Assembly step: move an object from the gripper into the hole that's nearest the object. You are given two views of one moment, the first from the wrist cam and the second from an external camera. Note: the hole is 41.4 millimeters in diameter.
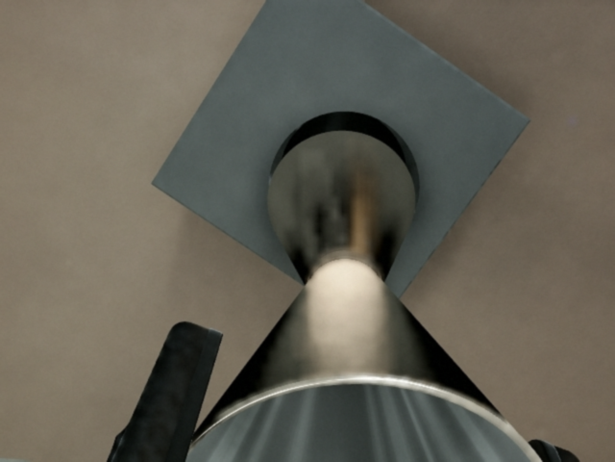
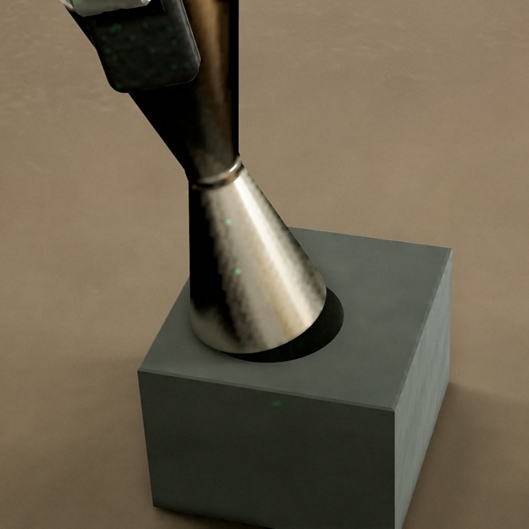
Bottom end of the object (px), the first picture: (341, 202)
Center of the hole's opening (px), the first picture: (343, 187)
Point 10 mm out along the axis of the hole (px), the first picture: (344, 192)
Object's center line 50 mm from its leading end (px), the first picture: (344, 287)
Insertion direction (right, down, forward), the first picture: [0.05, -0.18, 0.98]
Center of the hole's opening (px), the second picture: (271, 316)
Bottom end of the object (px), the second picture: (258, 304)
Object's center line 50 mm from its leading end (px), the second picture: (213, 167)
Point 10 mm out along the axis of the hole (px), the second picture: (269, 288)
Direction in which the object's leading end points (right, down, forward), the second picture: [0.23, 0.74, 0.63]
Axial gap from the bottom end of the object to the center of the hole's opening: 4.7 mm
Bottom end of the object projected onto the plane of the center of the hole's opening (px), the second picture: (259, 317)
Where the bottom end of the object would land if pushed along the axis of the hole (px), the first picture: (341, 200)

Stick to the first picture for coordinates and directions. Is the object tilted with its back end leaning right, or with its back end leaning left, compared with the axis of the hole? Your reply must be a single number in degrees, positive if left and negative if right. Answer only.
-1

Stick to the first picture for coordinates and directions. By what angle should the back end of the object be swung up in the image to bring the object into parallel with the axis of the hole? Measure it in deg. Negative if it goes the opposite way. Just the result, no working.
12

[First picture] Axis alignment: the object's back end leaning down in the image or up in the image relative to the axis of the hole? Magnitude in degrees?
Down, 12°

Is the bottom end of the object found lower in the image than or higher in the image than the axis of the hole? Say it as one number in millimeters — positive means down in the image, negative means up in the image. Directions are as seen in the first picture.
3.4

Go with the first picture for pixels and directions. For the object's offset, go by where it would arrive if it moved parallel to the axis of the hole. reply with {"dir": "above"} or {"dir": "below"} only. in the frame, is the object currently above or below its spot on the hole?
{"dir": "below"}

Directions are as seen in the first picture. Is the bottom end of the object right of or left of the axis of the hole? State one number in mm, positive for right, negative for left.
-0.7

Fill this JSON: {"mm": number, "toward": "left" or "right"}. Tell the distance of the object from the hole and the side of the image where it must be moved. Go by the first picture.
{"mm": 0.7, "toward": "right"}
